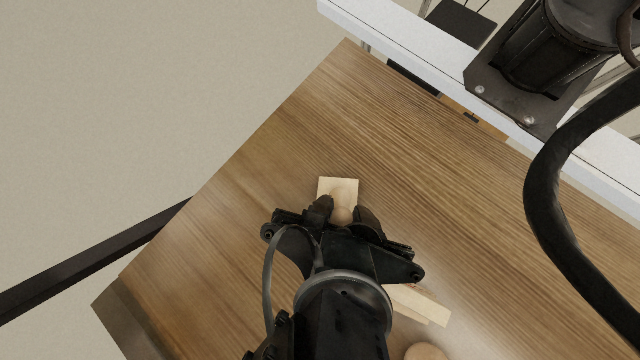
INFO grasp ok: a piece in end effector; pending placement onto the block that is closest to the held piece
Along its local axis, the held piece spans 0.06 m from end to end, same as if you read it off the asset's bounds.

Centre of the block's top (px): (336, 196)
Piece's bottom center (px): (340, 197)
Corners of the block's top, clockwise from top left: (318, 175), (358, 179), (355, 218), (314, 214)
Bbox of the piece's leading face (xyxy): [328, 186, 351, 208]
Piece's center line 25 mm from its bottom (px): (340, 206)
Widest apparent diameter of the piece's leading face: 23 px
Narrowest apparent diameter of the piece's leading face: 21 px
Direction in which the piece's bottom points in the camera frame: [0.09, -0.27, 0.96]

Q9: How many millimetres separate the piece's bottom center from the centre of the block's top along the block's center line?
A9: Can't tell exactly from nearly end-on: probably 0 to 24 mm. A side view would settle it.
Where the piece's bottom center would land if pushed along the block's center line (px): (340, 198)
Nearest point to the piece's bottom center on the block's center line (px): (336, 195)

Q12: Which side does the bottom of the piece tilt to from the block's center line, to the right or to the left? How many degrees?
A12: 0°

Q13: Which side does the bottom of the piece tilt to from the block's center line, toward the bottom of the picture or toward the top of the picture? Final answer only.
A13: Up

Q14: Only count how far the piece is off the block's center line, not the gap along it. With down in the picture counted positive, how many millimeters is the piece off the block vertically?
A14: 2 mm

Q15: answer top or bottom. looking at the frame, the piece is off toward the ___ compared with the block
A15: bottom
